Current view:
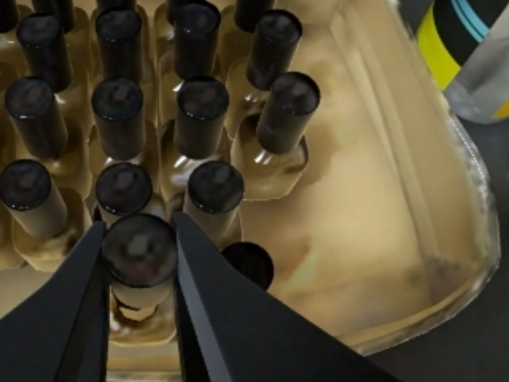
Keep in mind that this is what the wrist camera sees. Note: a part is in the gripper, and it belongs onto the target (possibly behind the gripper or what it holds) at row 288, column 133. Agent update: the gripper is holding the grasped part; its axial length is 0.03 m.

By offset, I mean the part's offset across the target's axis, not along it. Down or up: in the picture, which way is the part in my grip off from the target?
up
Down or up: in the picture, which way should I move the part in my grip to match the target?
down
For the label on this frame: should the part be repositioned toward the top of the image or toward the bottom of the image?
Bottom
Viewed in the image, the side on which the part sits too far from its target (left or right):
Right
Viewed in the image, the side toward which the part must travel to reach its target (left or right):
Left
